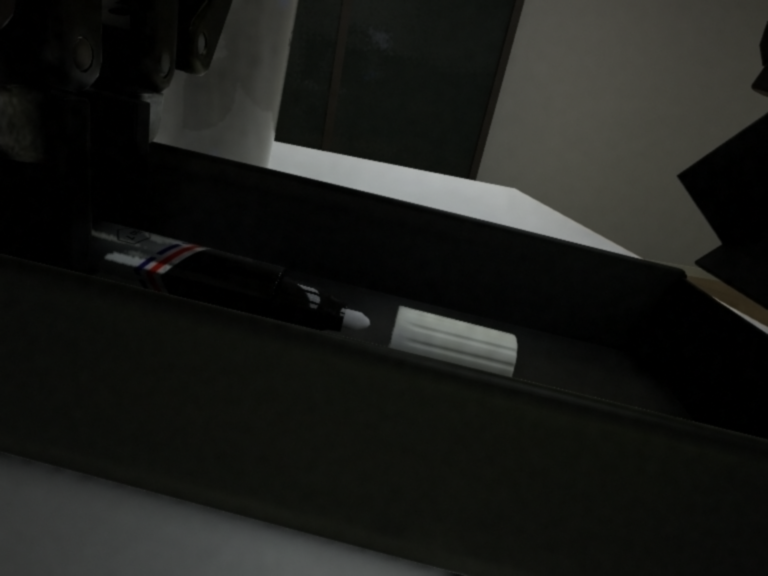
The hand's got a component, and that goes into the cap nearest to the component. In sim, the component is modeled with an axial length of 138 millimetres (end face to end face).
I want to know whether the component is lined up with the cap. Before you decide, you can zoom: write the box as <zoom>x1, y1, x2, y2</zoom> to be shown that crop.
<zoom>270, 220, 450, 400</zoom>
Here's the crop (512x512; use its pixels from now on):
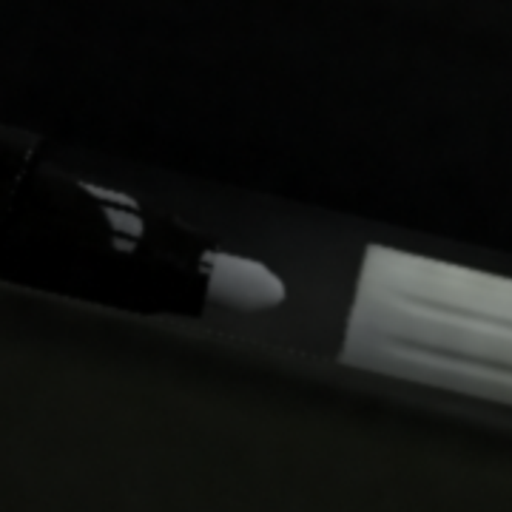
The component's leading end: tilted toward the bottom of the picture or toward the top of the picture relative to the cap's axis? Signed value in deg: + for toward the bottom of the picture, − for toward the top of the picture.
0
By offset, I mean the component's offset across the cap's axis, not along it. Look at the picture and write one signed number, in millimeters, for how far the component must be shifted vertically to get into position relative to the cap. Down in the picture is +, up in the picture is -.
+1 mm
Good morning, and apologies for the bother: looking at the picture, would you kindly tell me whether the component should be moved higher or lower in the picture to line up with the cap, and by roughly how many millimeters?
Lower, by 1 mm
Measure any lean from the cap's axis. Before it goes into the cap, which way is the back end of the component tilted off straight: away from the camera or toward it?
The back end is tilted 4° toward the camera.
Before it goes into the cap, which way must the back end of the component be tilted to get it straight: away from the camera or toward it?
The back end must be tilted 4° away from the camera.
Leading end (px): x=285, y=296
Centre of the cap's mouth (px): x=346, y=323
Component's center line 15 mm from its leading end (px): x=100, y=249
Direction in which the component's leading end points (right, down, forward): [0.97, 0.25, 0.04]
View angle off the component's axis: 88 degrees
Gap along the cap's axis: 5 mm
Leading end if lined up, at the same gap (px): x=284, y=308
